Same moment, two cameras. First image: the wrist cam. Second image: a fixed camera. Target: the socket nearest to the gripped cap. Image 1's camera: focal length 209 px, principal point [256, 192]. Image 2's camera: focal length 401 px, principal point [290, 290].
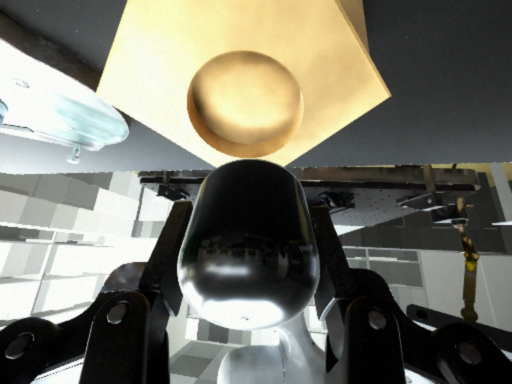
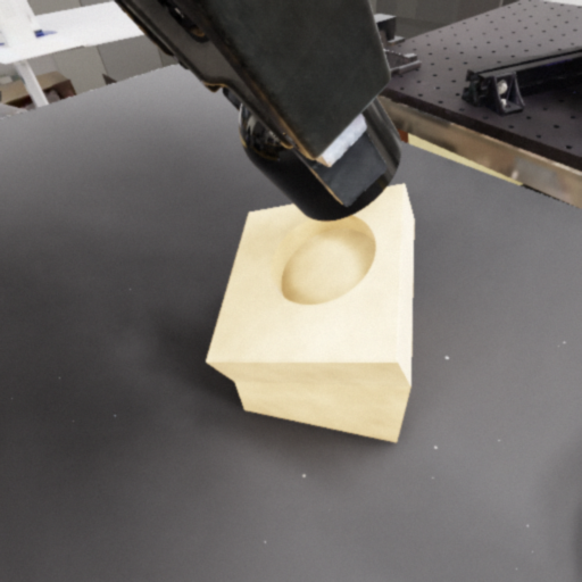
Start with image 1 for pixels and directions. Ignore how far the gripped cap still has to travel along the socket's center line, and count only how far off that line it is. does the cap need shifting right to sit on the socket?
no
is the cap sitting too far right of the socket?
yes
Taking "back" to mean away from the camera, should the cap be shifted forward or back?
forward
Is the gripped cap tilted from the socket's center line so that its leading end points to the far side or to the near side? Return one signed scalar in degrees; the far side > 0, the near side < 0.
13
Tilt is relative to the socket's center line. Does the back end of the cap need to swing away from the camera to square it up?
Yes
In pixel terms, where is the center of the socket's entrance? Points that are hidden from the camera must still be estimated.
[245, 116]
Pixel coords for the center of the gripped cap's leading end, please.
[251, 204]
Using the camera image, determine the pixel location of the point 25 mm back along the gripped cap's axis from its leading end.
[250, 245]
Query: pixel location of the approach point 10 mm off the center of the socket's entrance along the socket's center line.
[244, 128]
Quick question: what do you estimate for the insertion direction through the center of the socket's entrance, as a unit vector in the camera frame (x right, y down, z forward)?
[0.02, -0.79, 0.61]
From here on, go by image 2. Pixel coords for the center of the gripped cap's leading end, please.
[343, 168]
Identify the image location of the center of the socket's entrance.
[320, 256]
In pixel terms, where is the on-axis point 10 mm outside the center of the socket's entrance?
[313, 243]
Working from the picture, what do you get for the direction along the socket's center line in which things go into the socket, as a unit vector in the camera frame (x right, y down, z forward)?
[0.40, 0.52, 0.76]
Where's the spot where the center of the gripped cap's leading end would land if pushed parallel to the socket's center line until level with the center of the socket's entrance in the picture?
[362, 214]
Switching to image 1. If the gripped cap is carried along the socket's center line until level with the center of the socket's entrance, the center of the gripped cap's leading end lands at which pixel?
[253, 161]
